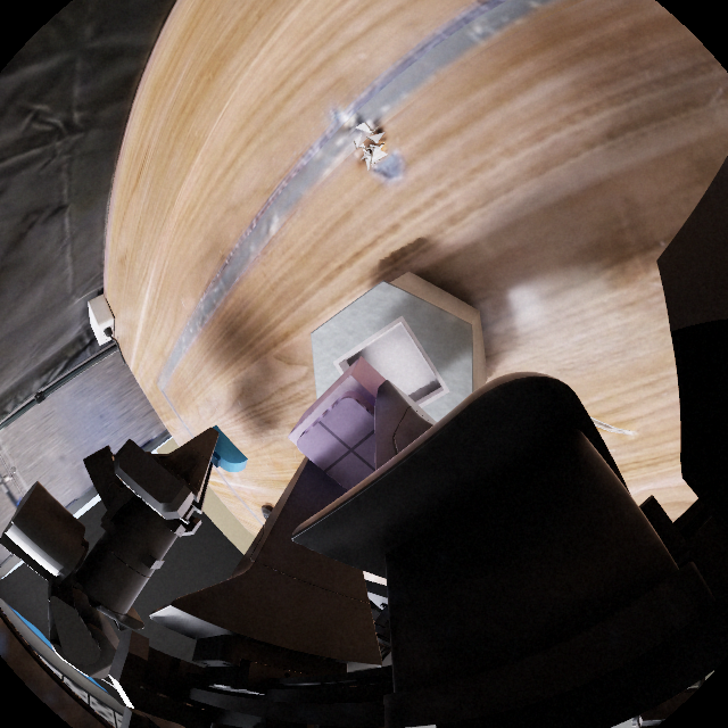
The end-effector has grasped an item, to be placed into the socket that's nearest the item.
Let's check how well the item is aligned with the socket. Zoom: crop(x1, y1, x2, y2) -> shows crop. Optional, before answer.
crop(280, 250, 540, 510)
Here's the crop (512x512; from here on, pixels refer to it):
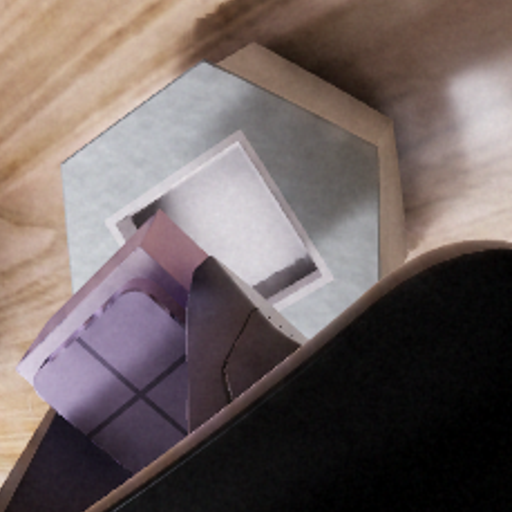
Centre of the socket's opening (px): [215, 249]
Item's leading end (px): [163, 324]
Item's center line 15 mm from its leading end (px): [150, 365]
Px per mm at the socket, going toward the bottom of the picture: 4.5
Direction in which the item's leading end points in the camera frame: [0.14, -0.30, 0.94]
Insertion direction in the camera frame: [0.29, -0.16, 0.94]
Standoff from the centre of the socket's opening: 27 mm
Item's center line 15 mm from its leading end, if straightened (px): [137, 353]
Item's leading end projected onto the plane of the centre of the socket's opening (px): [198, 287]
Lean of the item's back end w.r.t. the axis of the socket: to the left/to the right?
Right
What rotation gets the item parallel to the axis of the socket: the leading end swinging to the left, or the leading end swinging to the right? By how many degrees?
Right, 8 degrees
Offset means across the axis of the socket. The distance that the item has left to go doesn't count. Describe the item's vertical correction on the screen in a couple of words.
Move it up
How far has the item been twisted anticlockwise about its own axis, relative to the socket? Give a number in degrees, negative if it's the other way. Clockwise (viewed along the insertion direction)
11
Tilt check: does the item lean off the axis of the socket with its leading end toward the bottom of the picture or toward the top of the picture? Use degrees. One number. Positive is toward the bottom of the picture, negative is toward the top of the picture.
-8
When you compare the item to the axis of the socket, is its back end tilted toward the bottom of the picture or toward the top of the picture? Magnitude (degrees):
Down, 8 degrees
